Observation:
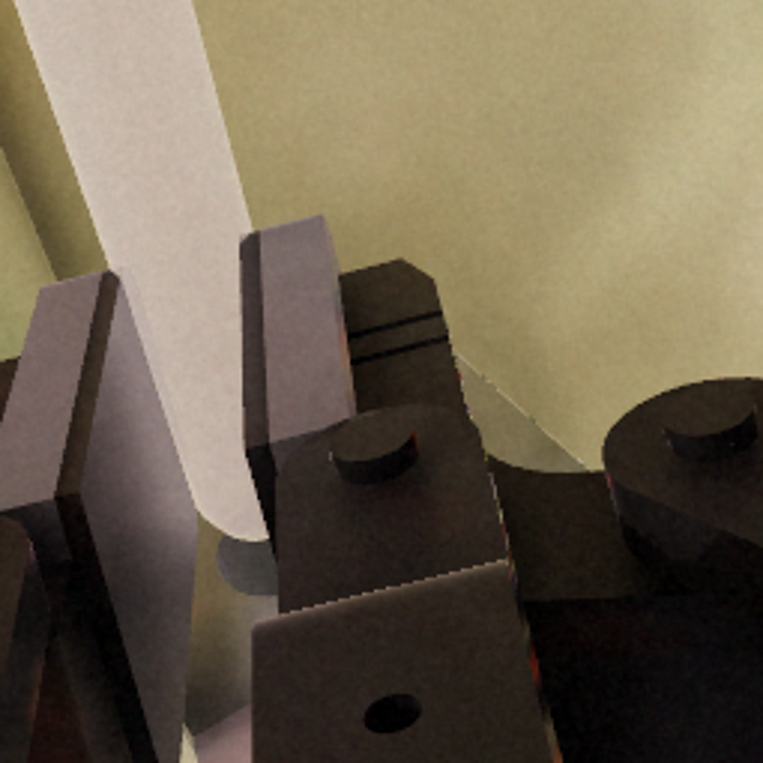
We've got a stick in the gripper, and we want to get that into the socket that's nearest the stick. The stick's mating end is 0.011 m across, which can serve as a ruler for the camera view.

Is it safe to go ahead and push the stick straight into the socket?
Not yet. Swing the stick's tail end 4° to the left and 2° toward the viewer, pivoting on its leading end. Move the stick 1.8 mm to the right. Then push it straight in.
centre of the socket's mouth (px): (296, 534)
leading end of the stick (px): (269, 525)
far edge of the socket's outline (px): (278, 487)
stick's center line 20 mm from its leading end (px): (198, 298)
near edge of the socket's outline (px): (316, 585)
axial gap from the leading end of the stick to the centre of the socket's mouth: 2.0 mm
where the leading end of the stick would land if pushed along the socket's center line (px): (277, 547)
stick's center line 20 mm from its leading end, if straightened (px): (185, 308)
